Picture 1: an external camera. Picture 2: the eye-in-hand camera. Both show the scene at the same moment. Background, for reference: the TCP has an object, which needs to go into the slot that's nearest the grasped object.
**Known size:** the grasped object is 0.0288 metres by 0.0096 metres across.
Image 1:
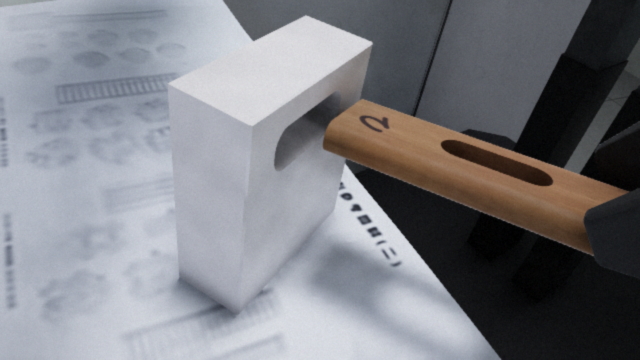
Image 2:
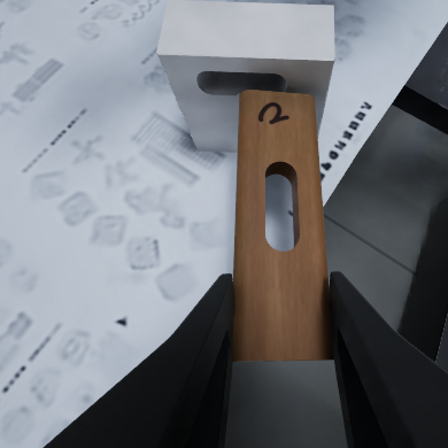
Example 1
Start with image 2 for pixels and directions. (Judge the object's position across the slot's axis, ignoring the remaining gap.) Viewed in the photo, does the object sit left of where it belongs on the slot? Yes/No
No

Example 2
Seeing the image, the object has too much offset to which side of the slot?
The right

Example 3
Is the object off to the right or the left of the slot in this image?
The right

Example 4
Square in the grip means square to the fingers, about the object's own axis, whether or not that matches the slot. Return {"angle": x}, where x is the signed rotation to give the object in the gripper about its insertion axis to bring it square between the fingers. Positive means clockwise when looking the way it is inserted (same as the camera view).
{"angle": -9}

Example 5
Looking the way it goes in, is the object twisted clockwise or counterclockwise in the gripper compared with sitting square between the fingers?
It's twisted clockwise in the gripper.

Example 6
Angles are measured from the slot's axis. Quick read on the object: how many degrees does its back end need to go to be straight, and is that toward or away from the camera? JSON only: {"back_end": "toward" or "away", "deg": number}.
{"back_end": "away", "deg": 4}

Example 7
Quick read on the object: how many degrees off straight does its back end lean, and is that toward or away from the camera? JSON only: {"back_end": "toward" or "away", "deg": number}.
{"back_end": "toward", "deg": 4}

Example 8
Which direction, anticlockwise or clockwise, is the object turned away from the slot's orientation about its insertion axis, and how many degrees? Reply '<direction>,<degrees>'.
clockwise,8

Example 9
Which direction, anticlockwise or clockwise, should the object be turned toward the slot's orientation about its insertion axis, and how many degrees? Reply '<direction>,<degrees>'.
anticlockwise,8

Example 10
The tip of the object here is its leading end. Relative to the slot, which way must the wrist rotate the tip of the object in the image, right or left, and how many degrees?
Right, 3 degrees

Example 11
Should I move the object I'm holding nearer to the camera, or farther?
I should move it nearer.

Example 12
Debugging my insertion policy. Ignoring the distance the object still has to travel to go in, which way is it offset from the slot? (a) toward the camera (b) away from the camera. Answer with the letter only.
b

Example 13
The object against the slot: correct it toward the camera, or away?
toward the camera
